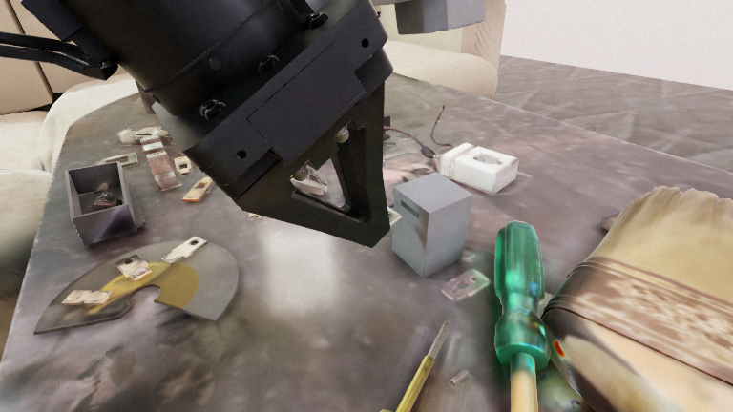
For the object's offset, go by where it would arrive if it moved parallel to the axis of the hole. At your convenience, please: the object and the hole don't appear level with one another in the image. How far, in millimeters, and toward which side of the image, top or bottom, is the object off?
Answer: Toward the top, 2 mm

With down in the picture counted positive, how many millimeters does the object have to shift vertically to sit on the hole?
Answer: 2 mm

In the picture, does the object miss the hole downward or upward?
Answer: It misses upward in the picture.

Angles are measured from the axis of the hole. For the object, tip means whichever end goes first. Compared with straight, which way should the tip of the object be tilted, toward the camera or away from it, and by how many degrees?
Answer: Away from the camera, 11°

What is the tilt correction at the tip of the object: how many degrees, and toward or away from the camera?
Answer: 11° away from the camera

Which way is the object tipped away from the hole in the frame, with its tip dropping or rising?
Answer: rising

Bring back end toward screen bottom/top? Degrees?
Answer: Toward screen top, 16°
